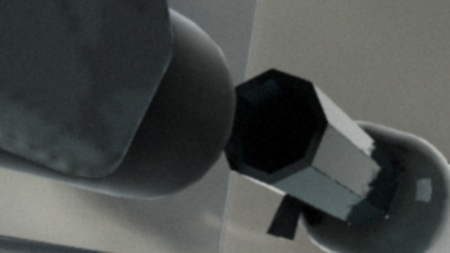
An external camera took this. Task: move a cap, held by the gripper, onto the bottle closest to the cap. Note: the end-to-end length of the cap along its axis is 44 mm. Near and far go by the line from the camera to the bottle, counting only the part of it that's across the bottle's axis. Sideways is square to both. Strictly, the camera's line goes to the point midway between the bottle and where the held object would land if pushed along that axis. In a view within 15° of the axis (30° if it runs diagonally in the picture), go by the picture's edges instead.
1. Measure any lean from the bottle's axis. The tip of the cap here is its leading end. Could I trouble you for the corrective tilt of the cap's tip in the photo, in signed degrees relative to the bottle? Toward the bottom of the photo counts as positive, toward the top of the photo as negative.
+4°

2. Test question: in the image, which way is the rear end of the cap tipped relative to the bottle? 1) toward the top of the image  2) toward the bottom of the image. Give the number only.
2

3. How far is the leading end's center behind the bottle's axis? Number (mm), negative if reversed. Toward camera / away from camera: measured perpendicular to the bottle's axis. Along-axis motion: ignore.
4

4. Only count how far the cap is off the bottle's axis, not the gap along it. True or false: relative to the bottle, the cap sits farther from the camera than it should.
True

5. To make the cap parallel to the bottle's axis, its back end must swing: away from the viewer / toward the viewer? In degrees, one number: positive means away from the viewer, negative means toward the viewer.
0

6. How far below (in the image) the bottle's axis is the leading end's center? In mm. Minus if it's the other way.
5

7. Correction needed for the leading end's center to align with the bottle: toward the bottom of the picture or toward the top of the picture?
Up
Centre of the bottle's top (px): (271, 126)
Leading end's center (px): (152, 107)
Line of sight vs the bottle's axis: 27°
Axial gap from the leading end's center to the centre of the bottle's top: 19 mm
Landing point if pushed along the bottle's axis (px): (229, 148)
